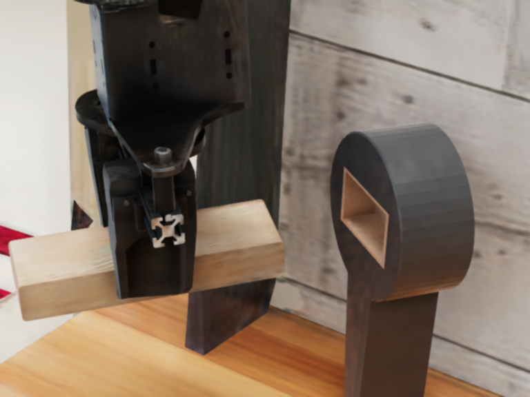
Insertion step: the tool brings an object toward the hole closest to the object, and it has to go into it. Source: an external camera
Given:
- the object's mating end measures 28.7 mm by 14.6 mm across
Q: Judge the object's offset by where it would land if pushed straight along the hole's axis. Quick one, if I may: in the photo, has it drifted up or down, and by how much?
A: Down, 2.0 mm
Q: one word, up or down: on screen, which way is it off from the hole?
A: down
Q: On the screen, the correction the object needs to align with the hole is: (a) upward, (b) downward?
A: (a) upward
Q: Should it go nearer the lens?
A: Yes
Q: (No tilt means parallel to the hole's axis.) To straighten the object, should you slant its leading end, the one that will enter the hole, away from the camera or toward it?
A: away
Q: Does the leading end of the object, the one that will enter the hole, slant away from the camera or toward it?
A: toward
